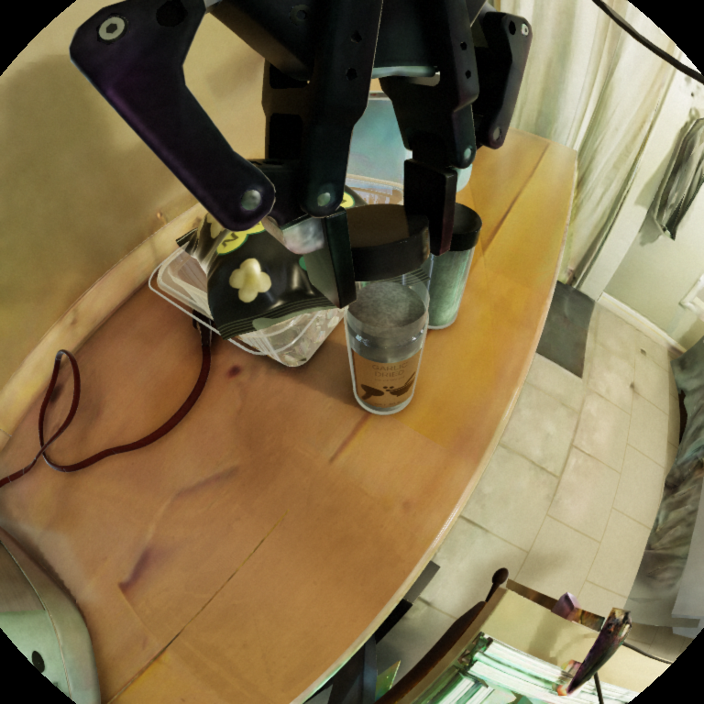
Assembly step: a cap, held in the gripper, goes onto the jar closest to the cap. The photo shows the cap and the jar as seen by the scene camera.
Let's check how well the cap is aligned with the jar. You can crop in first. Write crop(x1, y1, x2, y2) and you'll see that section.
crop(260, 170, 480, 390)
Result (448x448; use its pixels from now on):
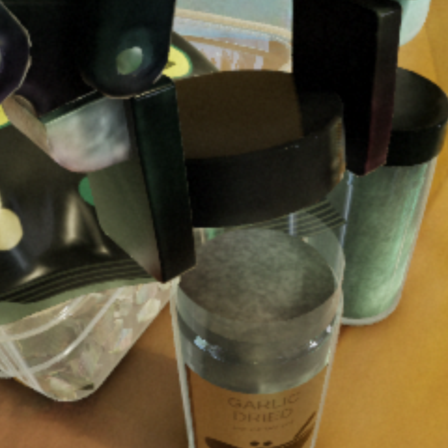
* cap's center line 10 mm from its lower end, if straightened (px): (230, 124)
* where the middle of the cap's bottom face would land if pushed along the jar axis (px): (233, 281)
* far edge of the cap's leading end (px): (234, 122)
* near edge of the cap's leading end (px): (226, 228)
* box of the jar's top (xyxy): [180, 228, 333, 342]
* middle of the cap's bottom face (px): (231, 167)

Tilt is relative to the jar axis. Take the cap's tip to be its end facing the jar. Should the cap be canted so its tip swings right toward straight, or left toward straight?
Left

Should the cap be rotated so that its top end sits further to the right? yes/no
yes
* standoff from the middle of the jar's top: 33.4 mm

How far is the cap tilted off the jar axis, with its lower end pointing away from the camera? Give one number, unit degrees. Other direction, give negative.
-9

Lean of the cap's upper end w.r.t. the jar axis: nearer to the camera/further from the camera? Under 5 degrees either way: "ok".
further
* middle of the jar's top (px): (257, 280)
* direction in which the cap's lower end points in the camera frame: [0.16, 0.69, 0.71]
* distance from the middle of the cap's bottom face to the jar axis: 5.5 mm
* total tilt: 11 degrees
